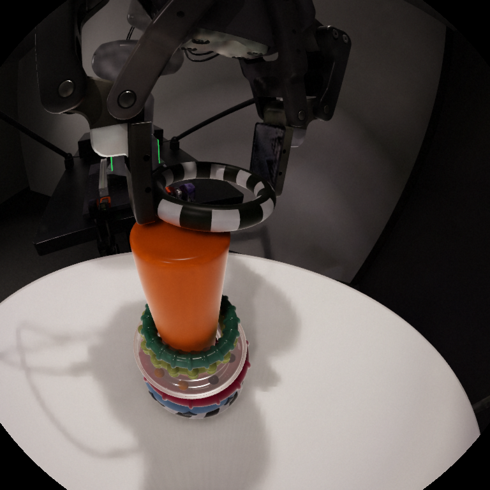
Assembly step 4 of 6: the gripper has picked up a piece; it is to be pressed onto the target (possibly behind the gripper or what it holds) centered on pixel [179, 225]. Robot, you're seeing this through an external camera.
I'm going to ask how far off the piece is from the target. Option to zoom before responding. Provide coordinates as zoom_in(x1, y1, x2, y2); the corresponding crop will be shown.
zoom_in(80, 110, 340, 370)
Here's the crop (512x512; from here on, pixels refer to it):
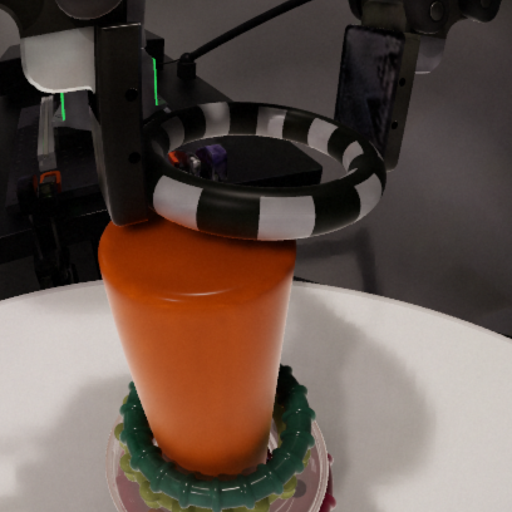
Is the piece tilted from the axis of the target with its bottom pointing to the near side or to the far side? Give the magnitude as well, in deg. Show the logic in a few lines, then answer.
If it were straight, the piece would be seen about 64° from end-on
It's seen about 64° from end-on
Its upper end leans 64 - 64 = 0°
Final answer: 0 deg
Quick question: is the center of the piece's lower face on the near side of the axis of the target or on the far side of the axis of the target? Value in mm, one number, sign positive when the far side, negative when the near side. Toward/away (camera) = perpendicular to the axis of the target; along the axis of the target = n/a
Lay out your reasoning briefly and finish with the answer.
Bottom at x=254, y=173, target at x=196, y=228
Gap along the axis ≈ 2.4 mm
Pushed straight on, it lands at x=254, y=182
Its miss has a component of 46.5 px to the far side
Scale that way ≈ 2.33 px/mm
Offset = 46.5 / 2.33 = 20.0 mm
Final answer: 20.0
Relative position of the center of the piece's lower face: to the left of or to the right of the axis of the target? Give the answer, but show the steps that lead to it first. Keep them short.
Bottom at x=254, y=173, target at x=196, y=228
Gap along the axis ≈ 2.4 mm
Pushed straight on, it lands at x=254, y=182
Its miss has a component of 56.0 px right
Scale that way ≈ 4.59 px/mm
Offset = 56.0 / 4.59 = 12.2 mm
Final answer: right
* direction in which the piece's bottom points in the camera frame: [-0.17, 0.77, 0.61]
